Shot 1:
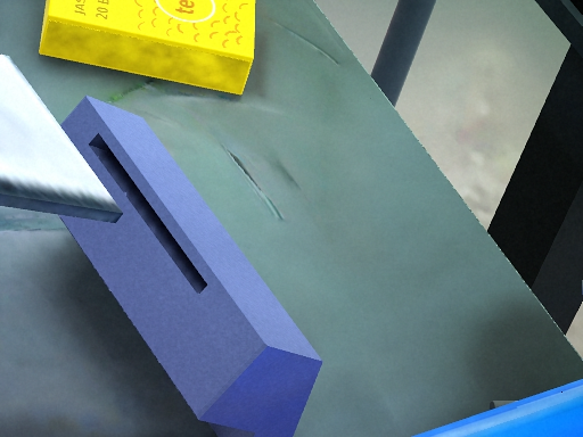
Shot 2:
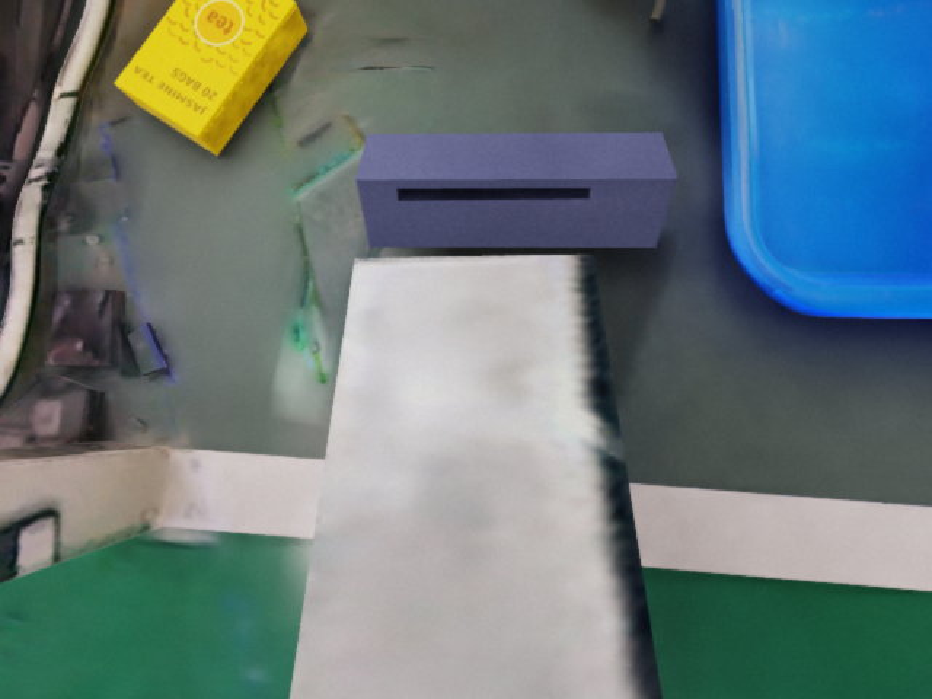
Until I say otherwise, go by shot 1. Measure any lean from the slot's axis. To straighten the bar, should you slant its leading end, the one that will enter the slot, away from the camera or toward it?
away

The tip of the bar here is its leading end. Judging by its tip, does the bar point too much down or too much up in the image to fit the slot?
up

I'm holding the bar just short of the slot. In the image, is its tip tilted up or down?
Up

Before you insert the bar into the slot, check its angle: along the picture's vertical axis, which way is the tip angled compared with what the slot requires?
Up

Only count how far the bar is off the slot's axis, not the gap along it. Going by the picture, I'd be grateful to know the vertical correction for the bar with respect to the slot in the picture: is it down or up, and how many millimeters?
Down, 14.1 mm
